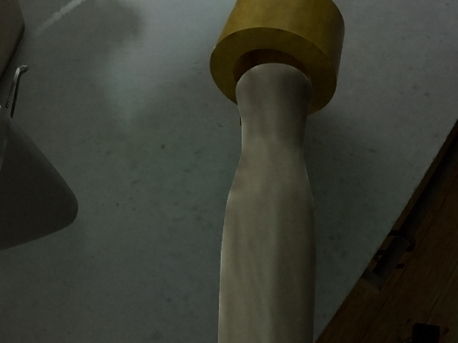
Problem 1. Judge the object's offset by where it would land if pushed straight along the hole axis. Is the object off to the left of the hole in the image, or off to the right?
It's off to the right.
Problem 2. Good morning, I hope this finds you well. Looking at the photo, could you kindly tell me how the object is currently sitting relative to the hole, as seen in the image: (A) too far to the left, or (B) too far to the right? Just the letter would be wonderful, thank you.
B
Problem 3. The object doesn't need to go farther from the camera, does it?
Yes, it does.
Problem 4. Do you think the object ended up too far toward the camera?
Yes
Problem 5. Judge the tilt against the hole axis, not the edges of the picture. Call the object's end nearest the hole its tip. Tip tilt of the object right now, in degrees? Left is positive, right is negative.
+11°
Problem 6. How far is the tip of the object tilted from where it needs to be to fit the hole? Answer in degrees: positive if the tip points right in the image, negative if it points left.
-11°
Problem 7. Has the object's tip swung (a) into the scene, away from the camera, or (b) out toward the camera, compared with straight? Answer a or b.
b
